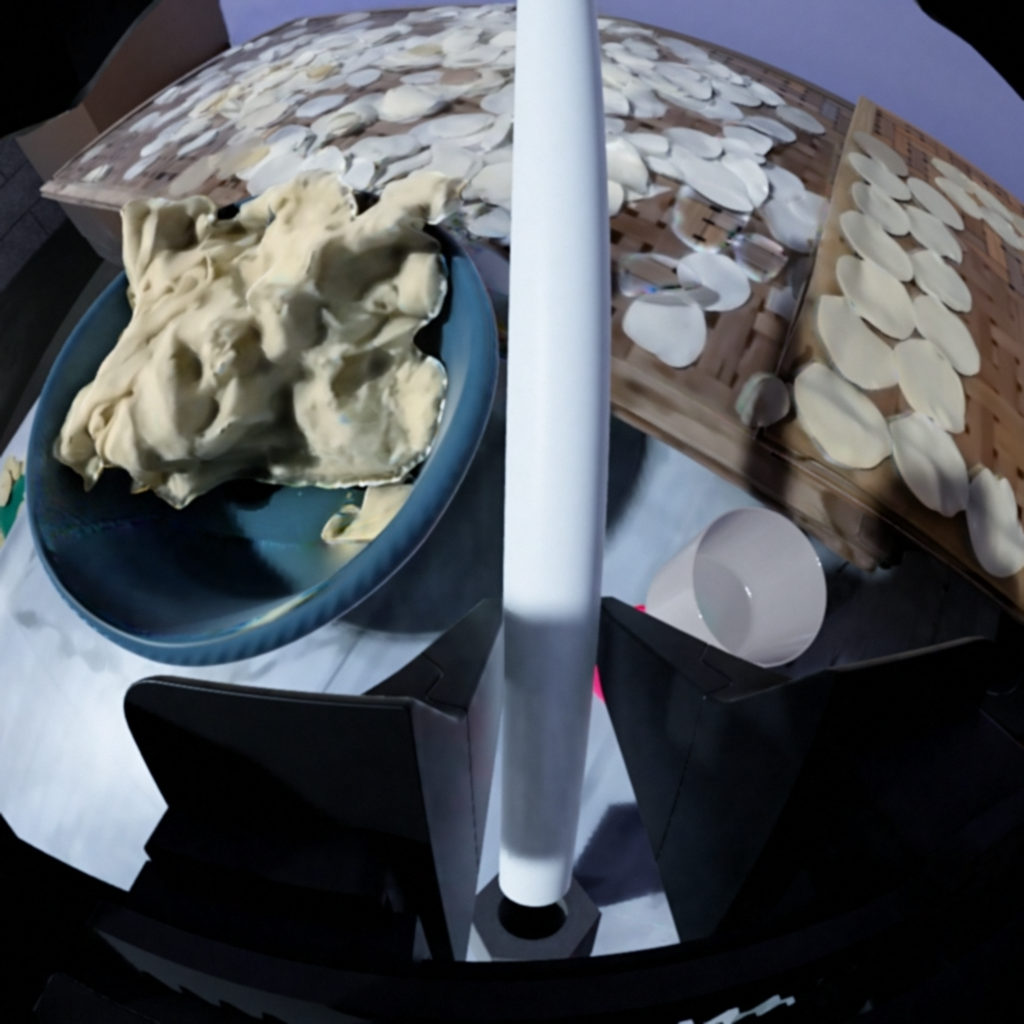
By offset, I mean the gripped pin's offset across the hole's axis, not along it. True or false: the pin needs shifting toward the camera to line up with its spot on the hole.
False
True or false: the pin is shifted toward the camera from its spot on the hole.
True
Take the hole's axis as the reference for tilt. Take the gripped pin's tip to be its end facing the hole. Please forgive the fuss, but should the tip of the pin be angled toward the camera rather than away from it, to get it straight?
No
